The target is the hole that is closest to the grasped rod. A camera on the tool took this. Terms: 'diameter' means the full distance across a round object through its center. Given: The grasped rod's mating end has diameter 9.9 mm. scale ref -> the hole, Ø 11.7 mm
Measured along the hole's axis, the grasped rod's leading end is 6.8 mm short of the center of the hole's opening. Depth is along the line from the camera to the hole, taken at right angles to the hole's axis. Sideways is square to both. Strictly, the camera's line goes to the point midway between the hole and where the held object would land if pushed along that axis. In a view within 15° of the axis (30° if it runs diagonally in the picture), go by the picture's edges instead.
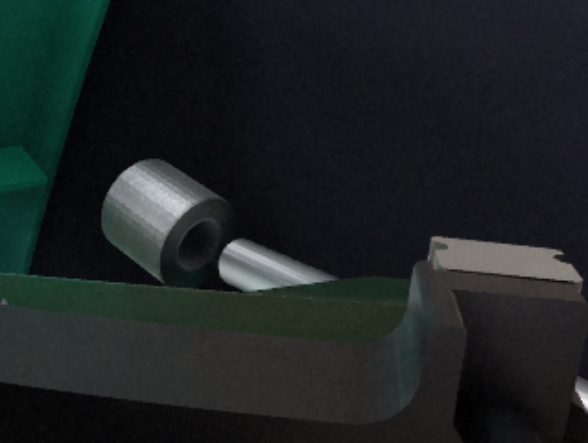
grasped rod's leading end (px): (234, 260)
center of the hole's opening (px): (199, 245)
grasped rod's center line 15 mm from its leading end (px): (281, 281)
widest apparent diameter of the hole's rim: 56 px
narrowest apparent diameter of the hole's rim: 34 px
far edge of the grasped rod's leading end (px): (249, 269)
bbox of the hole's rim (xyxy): [178, 220, 220, 270]
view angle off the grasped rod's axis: 43 deg
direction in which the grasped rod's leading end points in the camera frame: [-0.72, -0.27, 0.63]
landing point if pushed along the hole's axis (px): (213, 245)

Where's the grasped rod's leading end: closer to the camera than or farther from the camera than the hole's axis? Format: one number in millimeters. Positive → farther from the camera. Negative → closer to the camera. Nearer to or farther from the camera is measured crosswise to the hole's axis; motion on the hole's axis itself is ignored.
4

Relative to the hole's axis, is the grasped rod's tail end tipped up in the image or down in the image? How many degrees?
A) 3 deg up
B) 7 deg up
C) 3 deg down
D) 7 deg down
B

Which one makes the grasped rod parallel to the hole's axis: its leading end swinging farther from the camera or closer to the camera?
closer

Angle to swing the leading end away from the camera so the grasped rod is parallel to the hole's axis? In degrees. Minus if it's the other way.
-12
